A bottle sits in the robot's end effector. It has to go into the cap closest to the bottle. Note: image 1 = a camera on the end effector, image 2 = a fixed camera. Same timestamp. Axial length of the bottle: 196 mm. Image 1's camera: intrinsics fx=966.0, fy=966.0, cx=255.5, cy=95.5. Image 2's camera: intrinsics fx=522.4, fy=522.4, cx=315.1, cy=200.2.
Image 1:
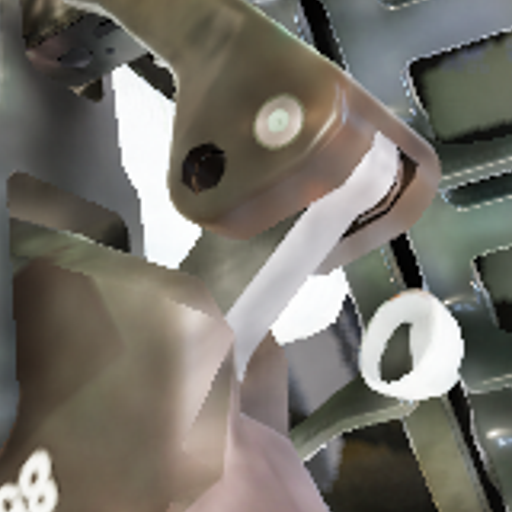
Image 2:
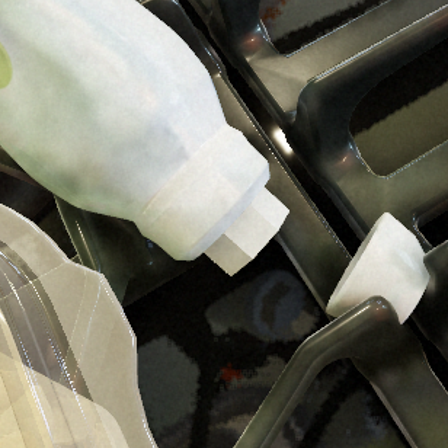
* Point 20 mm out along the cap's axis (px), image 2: (292, 222)
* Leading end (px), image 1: (309, 292)
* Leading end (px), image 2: (257, 242)
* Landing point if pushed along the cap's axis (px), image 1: (372, 331)

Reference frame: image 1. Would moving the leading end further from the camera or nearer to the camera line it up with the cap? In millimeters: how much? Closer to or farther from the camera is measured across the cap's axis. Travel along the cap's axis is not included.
Nearer, 12 mm

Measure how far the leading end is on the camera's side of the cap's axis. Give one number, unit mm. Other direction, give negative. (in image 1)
-12

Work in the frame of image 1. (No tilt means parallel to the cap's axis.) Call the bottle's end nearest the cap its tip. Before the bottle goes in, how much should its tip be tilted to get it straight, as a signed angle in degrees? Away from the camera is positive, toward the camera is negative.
-19°
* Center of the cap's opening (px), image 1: (397, 338)
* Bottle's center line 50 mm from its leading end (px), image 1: (200, 234)
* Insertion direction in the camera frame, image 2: [0.85, 0.52, -0.06]
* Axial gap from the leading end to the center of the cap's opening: 26 mm
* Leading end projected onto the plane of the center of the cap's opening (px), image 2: (335, 289)
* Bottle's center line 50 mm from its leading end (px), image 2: (122, 119)
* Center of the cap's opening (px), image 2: (354, 260)

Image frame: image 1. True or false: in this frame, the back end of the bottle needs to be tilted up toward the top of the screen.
True

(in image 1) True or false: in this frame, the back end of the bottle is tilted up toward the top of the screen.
False

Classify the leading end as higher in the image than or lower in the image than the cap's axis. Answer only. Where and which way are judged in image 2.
Lower

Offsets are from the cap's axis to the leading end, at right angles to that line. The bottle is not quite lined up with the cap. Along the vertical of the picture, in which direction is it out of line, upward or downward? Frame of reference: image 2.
Downward
